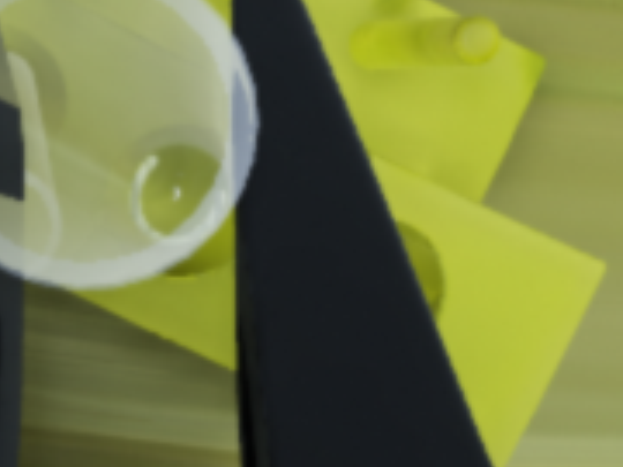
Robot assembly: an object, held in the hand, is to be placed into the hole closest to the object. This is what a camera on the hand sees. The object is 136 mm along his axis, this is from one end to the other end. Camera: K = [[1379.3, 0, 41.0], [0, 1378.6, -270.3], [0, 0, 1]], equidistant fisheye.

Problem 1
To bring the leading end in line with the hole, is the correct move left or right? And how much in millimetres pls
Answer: 1.7 mm right

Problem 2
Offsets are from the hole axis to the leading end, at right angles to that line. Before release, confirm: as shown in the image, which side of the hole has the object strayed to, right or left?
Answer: Left

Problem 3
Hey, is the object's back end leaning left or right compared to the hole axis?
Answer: Left

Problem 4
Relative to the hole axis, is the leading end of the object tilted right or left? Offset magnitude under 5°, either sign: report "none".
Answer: Right

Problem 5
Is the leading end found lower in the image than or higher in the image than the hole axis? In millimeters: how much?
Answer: 2.0 mm higher

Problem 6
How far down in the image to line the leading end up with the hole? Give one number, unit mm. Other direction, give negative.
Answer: 2.0

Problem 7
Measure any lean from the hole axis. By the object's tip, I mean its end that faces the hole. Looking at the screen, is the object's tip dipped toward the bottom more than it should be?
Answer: Yes

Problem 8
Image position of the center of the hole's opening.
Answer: (183, 202)

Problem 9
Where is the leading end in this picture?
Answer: (179, 194)

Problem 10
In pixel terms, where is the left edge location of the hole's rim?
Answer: (103, 203)

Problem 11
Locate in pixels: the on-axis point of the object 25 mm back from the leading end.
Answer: (173, 190)

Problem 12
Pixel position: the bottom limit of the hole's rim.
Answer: (183, 279)

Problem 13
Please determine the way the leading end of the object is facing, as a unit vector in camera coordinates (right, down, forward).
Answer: [0.13, 0.35, 0.93]

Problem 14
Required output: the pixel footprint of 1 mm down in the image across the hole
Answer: 6.7

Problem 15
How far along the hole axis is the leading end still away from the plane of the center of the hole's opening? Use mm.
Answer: Can't tell exactly when looking along the axis: roughly 3 to 25 mm. A side view would settle it.

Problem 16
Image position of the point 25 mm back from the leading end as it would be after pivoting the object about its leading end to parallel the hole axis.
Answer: (203, 213)

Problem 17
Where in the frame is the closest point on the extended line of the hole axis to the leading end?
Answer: (191, 208)

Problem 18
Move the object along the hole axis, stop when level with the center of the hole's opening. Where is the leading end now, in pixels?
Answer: (171, 188)
